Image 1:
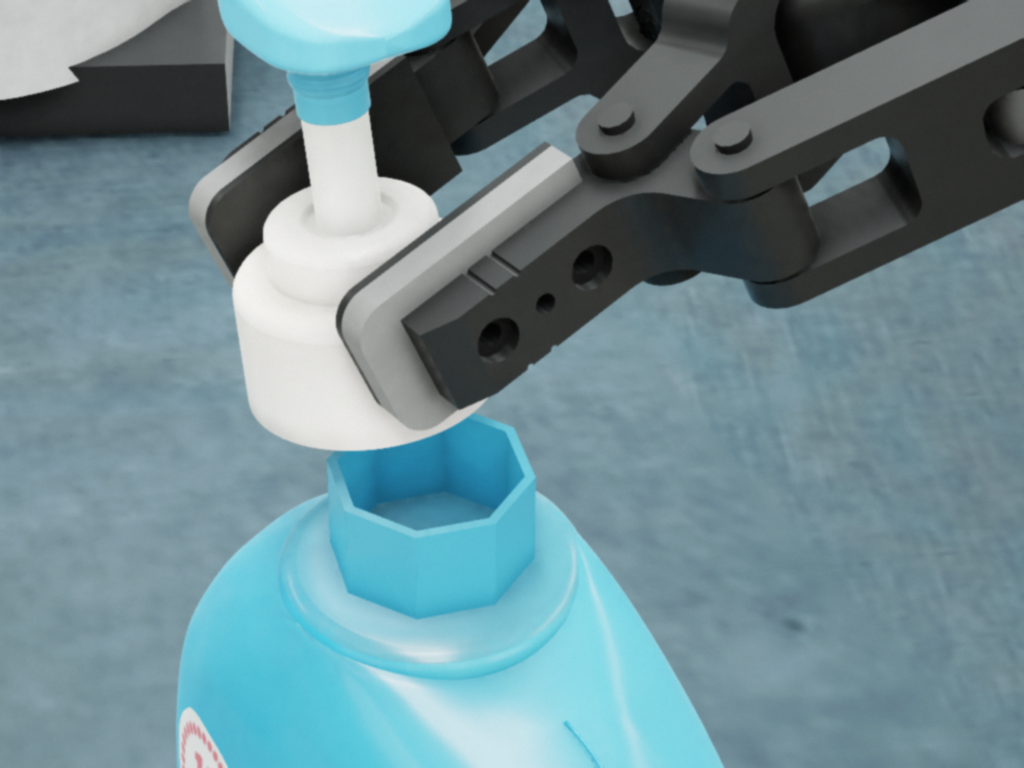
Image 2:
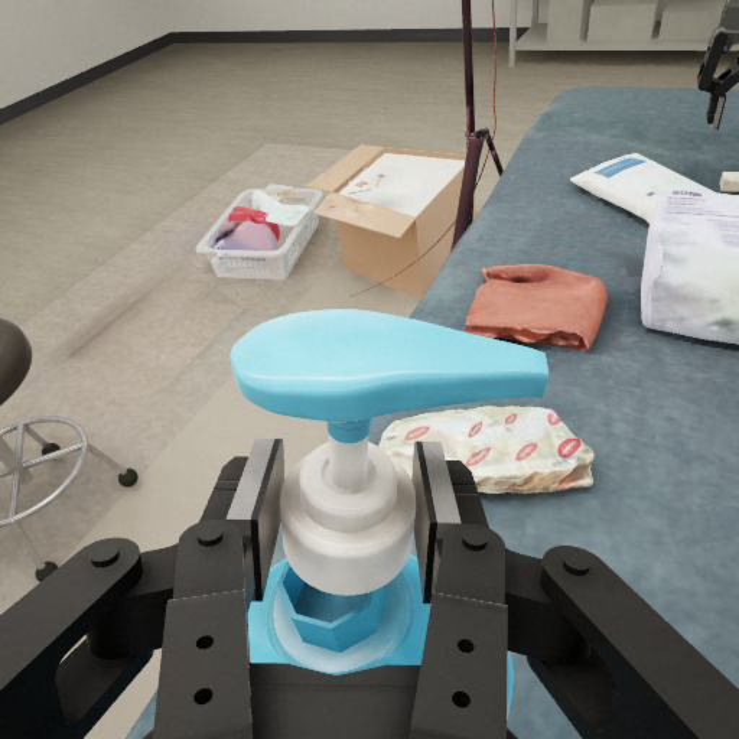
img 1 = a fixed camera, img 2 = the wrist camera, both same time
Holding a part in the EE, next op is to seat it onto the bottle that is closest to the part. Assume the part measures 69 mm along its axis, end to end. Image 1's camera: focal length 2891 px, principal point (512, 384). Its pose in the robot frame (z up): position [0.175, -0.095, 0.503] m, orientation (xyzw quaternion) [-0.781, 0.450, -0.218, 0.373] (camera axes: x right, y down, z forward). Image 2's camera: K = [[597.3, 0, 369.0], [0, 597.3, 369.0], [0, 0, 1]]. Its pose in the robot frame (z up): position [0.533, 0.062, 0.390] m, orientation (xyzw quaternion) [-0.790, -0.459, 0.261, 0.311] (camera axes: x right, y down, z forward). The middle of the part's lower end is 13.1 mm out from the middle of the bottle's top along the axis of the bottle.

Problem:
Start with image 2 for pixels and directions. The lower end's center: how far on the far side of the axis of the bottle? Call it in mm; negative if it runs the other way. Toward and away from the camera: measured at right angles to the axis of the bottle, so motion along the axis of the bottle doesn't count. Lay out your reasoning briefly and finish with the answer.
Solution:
Image 2: lower end at (348, 534), bottle at (329, 576)
Image 1: lower end at (373, 381), bottle at (431, 468)
Let g be the gap along the axis, d the offset away from image 2's camera, and s the offset to the right in image 2
s ≈ 8.4 mm
In image 2 it looks 8.3 mm out along the axis: 0.51 g + 0.86 d - 0.04 s = 8.3
In image 1 it looks 12.4 mm out along the axis: 0.76 g - 0.49 d + 0.42 s = 12.4
Solving: g = 13.1 mm, d = 2.3 mm
Answer: 2.3
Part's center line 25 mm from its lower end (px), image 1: (350, 226)
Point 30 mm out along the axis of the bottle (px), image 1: (428, 300)
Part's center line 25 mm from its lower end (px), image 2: (348, 477)
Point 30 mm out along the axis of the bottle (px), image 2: (308, 516)
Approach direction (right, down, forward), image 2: [0.13, 0.73, 0.67]
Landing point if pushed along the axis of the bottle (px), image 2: (354, 559)
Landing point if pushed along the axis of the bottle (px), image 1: (375, 452)
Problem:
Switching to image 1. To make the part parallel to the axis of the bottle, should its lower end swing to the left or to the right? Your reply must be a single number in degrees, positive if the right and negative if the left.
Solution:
-5
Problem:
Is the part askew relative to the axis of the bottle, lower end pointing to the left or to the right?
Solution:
Right
